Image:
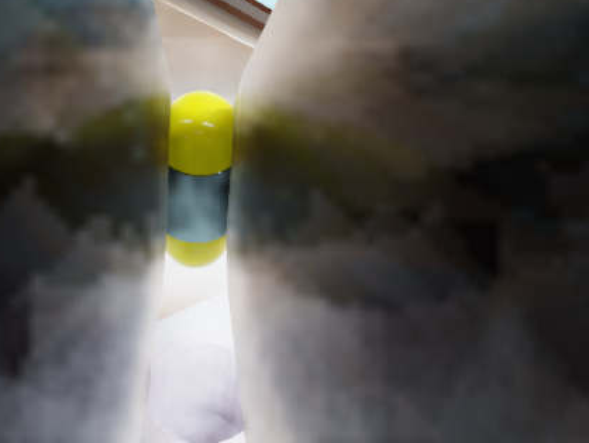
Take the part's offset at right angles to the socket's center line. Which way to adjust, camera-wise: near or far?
Near.
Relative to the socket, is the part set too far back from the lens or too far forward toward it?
Too far back from the lens, 7 mm.
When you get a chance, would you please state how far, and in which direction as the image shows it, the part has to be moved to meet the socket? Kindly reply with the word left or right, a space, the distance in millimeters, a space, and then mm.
right 2 mm
